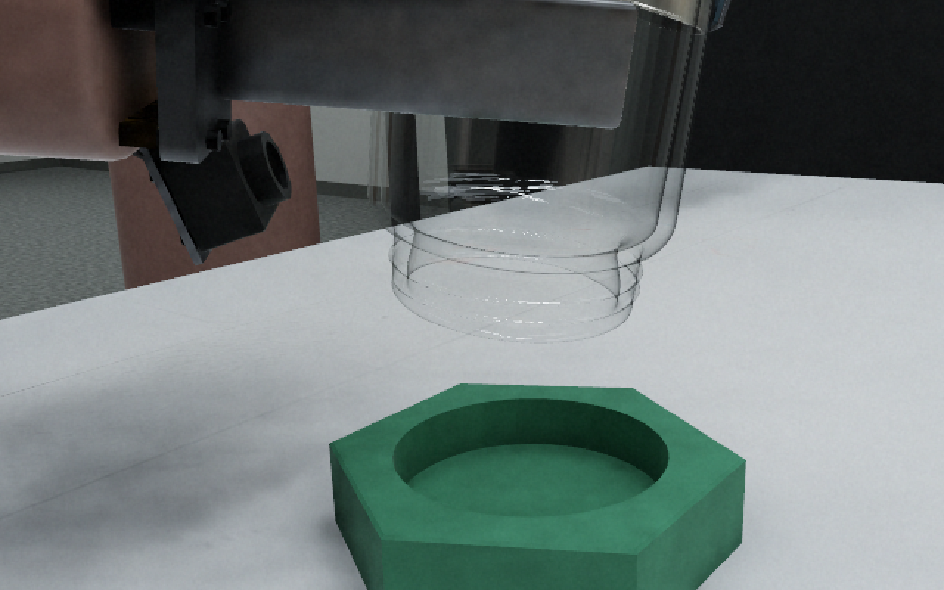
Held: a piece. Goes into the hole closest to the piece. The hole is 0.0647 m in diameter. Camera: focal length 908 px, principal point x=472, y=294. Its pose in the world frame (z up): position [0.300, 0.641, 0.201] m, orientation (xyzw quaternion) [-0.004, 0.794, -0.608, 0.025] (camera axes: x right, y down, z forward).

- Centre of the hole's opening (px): x=529, y=449
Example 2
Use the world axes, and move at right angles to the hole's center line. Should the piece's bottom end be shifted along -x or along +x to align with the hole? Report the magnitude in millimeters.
3.5 mm -x
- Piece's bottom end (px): x=511, y=295
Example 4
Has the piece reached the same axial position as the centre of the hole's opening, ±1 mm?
No
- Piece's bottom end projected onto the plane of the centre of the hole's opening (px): x=513, y=409
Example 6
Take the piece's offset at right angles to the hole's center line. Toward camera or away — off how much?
24.7 mm away from the camera.
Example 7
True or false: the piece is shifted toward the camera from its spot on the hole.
False
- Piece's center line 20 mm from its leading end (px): x=519, y=220
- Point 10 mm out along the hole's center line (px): x=528, y=409
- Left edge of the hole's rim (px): x=393, y=451
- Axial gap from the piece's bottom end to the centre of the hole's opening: 31.2 mm
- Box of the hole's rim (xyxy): [392, 398, 668, 516]
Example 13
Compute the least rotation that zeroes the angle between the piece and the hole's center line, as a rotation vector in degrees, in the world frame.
[6, 7, 0]
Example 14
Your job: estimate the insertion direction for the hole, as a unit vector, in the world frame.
[0.00, 0.00, -1.00]
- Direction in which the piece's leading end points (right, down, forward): [-0.09, 0.93, 0.36]
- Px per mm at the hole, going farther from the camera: 1.8
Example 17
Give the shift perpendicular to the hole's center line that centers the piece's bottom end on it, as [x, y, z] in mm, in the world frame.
[-3.5, 24.7, 0.0]
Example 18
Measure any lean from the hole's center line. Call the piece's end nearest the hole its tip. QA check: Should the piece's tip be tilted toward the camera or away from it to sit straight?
The tip should be tilted 6° toward the camera.
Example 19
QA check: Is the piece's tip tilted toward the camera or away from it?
The tip is tilted 6° away from the camera.
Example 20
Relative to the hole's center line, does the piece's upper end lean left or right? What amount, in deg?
7° right
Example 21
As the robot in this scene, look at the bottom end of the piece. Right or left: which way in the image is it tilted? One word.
left
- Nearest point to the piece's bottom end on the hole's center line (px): x=526, y=323
